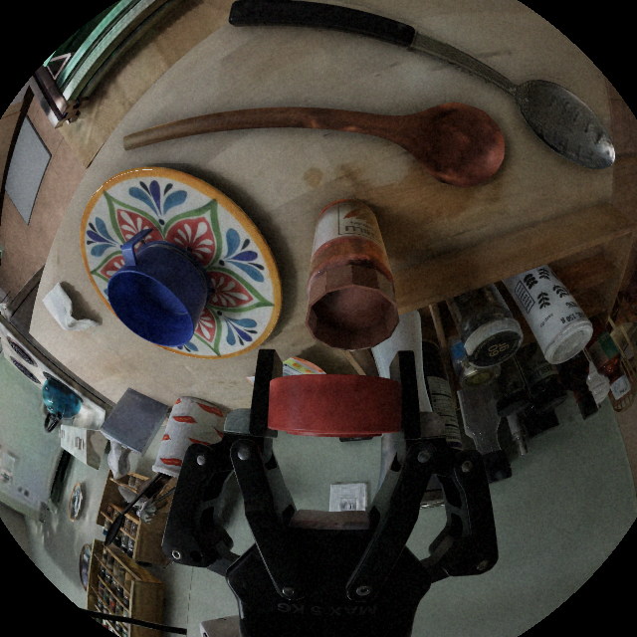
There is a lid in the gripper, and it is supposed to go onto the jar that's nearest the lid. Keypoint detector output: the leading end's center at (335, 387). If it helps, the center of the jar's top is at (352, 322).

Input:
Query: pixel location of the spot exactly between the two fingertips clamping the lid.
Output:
(336, 350)
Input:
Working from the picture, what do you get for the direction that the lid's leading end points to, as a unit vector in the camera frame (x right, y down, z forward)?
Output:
[0.04, -0.91, 0.41]
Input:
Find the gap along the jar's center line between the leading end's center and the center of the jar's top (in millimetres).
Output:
38.5 mm
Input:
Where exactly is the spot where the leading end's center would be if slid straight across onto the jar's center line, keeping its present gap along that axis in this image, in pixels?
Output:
(354, 387)
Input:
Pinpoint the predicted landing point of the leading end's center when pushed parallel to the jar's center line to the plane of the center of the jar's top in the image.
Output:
(336, 322)
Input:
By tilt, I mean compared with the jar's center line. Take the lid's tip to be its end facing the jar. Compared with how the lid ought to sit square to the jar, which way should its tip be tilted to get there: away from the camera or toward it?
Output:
Away from the camera
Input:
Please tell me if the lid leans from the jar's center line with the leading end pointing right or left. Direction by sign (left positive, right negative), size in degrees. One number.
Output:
-1
